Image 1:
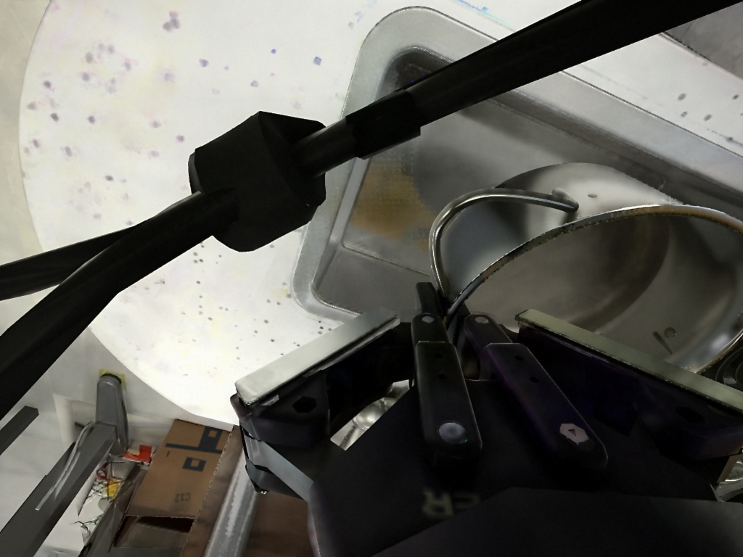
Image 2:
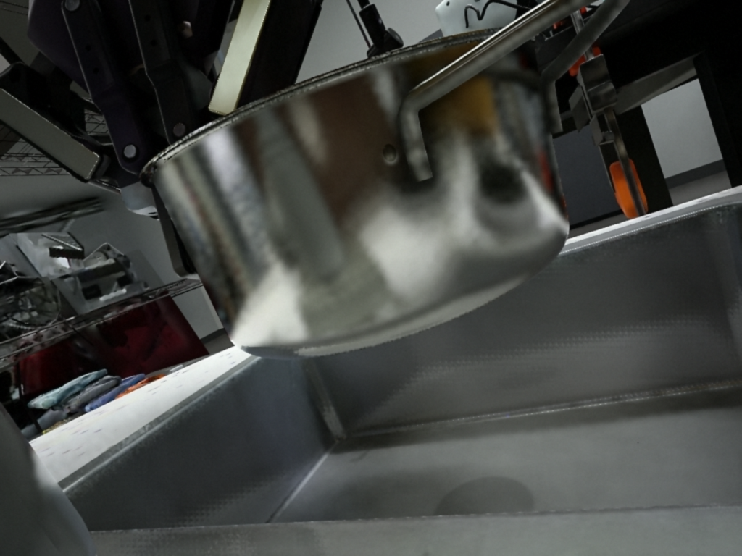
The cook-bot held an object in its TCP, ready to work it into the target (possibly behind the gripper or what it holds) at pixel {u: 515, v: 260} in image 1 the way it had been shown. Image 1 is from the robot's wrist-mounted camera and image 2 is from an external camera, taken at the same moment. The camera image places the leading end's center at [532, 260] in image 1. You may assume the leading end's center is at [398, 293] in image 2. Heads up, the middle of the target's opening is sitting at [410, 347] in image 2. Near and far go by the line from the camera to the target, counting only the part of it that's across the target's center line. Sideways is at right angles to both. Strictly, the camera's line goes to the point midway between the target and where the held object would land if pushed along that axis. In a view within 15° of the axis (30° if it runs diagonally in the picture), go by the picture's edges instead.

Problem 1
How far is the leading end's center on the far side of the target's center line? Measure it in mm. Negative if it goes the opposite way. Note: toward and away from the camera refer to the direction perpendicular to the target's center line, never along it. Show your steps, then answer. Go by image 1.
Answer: Image 1: leading end at [532, 260], target at [515, 260]
Image 2: leading end at [398, 293], target at [410, 347]
Let g be the gap along the axis, d the offset away from image 1's camera, and s the offset to the right in image 1
s ≈ 8.1 mm
In image 1 it looks 4.2 mm out along the axis: 0.59 g + 0.8 d - 0.02 s = 4.2
In image 2 it looks 19.2 mm out along the axis: 0.96 g - 0.24 d + 0.14 s = 19.2
Solving: g = 17.0 mm, d = -7.1 mm
Answer: -7.1
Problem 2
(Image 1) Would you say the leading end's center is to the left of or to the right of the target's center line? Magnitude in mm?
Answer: Right, 8.1 mm
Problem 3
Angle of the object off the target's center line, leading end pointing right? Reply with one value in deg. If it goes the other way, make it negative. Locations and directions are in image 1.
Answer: -1
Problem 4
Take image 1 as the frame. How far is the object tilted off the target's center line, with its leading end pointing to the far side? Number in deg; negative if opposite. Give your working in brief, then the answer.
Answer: If it were straight, the object would be seen about 38° from end-on
It's seen about 43° from end-on
Its rear end leans 43 - 38 = 5° to the far side, so its leading end points to the near side
Answer: -5
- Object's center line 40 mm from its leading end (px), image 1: [564, 310]
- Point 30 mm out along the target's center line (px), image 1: [531, 289]
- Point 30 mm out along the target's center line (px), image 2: [377, 265]
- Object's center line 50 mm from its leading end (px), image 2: [352, 156]
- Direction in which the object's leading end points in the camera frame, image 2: [0.32, 0.93, 0.18]
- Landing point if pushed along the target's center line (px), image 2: [416, 336]
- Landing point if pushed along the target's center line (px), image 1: [523, 245]
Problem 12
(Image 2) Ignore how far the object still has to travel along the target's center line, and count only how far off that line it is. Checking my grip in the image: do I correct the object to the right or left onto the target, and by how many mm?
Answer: Left, 3.3 mm
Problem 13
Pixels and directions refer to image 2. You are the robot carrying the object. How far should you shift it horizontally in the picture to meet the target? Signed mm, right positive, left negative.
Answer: -3.3 mm
